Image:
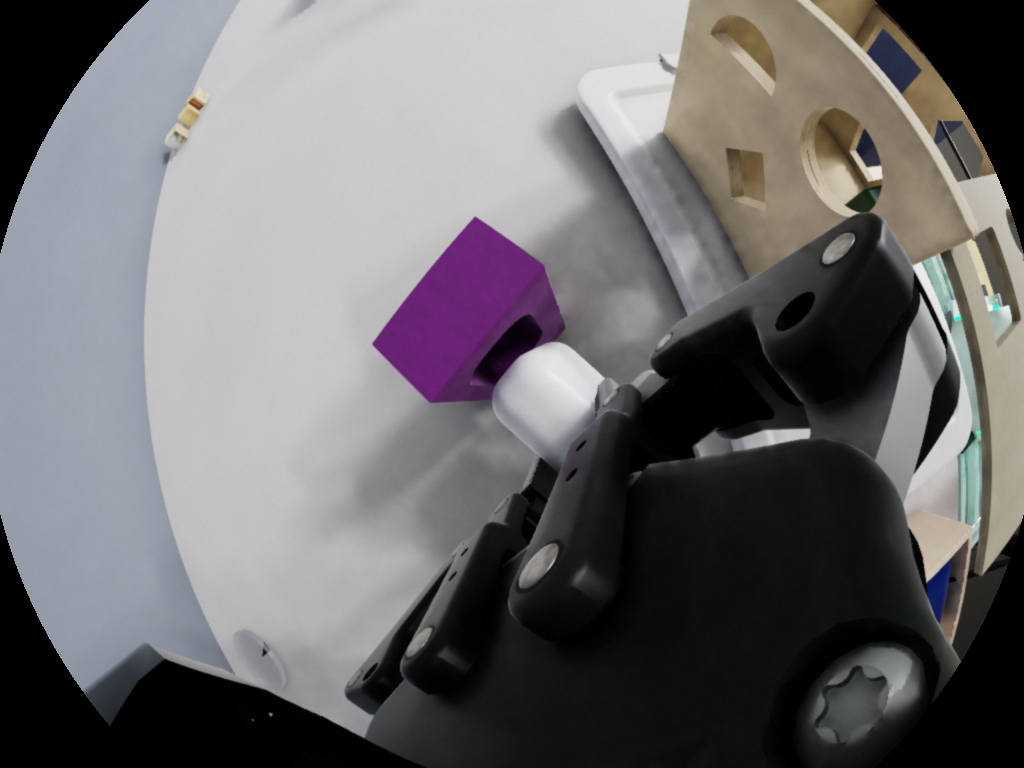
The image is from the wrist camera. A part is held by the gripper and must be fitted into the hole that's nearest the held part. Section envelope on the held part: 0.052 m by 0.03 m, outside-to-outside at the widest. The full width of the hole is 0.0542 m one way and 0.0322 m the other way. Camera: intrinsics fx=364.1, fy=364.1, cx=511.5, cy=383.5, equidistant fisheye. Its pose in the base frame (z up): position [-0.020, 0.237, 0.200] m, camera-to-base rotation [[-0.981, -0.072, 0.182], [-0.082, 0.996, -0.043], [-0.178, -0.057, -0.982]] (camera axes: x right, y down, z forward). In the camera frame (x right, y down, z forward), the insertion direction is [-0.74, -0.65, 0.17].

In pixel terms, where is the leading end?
(519, 363)

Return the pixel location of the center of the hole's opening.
(510, 355)

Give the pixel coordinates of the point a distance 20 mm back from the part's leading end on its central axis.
(558, 398)

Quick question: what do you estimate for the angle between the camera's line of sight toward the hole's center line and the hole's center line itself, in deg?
77

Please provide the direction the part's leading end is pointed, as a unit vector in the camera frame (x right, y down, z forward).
[-0.74, -0.67, 0.08]

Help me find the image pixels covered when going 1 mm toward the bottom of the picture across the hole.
2.6

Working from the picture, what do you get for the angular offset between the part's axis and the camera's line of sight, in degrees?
84

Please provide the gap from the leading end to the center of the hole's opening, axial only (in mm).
5

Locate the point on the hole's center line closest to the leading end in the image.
(520, 363)

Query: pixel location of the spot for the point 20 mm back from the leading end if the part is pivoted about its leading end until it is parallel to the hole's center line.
(558, 397)

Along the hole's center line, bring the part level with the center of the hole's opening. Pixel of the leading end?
(509, 354)

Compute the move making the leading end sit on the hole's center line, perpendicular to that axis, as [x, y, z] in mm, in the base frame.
[-0.1, -0.2, -2.4]

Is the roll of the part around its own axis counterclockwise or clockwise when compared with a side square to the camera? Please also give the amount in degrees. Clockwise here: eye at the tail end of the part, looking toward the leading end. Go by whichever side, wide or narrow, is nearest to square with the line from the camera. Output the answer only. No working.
17° counterclockwise

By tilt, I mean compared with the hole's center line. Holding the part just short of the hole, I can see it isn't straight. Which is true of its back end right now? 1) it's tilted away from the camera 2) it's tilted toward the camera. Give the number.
1

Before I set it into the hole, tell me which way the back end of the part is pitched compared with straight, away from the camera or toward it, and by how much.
Away from the camera by 5°

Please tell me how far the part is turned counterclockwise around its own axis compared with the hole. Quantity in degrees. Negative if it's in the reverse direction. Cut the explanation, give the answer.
13

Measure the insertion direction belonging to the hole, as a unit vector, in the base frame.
[0.80, -0.60, 0.00]

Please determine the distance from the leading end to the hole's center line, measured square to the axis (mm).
2
